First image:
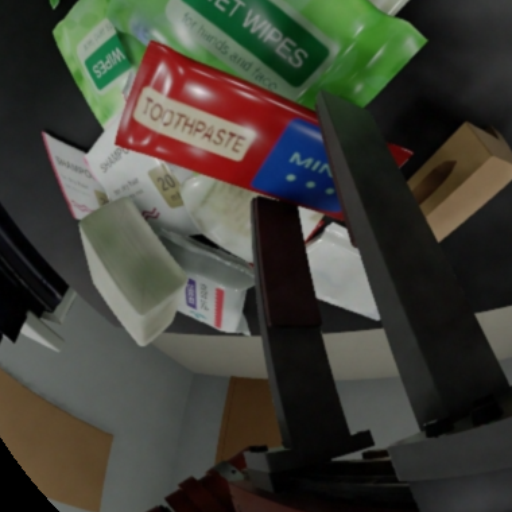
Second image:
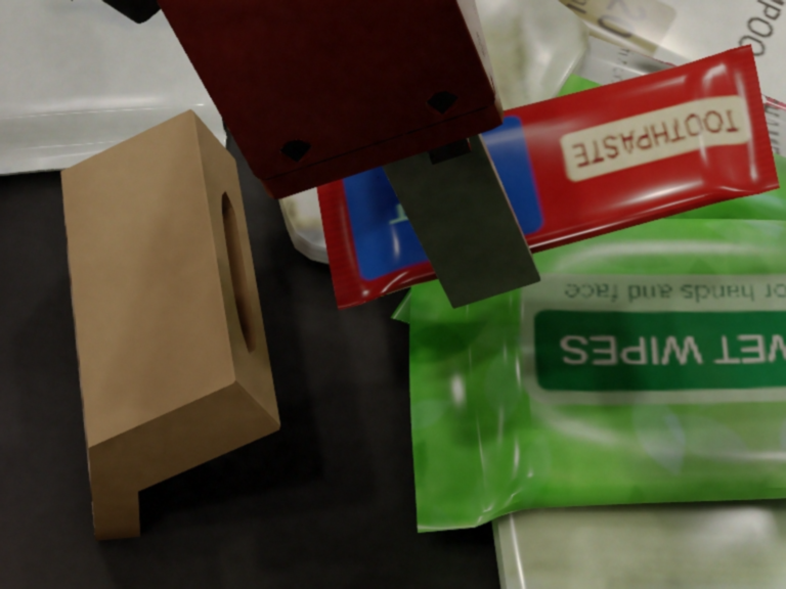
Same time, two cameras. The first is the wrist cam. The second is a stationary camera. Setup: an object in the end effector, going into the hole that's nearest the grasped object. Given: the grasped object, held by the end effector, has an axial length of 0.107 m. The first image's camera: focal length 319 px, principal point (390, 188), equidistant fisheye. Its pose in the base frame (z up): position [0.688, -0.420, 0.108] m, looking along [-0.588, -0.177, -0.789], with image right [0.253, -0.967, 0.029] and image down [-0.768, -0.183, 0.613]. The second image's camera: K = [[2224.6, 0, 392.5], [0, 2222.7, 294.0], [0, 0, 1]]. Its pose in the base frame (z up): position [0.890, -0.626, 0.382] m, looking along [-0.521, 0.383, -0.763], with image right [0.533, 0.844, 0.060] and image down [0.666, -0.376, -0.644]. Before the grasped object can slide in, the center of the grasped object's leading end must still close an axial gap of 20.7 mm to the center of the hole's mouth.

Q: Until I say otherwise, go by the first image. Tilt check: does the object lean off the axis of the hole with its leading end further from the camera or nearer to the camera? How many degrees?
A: nearer, 9 deg
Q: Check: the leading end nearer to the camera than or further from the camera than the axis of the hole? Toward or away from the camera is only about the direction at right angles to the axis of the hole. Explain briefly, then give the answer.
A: The first image: leading end at (377, 190), hole at (417, 196)
The second image: leading end at (323, 232), hole at (237, 270)
Let g be the gap along the axis, d the offset away from the first image's camera, and s the offset downward in the first image
s ≈ -0.3 mm
In the first image it looks 17.3 mm out along the axis: 0.62 g + 0.78 d = 17.3
In the second image it looks 21.5 mm out along the axis: 0.95 g + 0.3 d - 0.01 s = 21.5
Solving: g = 20.9 mm, d = 5.6 mm
Answer: further
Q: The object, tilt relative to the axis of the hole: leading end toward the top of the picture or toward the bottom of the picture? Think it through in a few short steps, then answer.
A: Leading end at (377, 190)
50 mm back along its center line: (267, 151)
If it were straight, that would be at (270, 175)
The difference has a component of 24.3 px toward the top of the picture
At about 2.93 px/mm, that's 24.3 / 2.93 = 8.3 mm
Its rear end leans asin(8.3 / 50) = 10° that way, so its leading end points toward the bottom of the picture
Answer: down
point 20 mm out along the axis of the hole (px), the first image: (388, 192)
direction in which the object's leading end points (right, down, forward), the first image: [0.76, 0.28, 0.59]
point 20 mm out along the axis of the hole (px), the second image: (314, 235)
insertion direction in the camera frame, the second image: [-0.89, 0.40, 0.24]
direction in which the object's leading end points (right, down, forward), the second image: [-0.96, 0.26, 0.06]
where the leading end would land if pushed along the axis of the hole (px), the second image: (244, 268)
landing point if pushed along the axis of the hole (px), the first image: (408, 194)
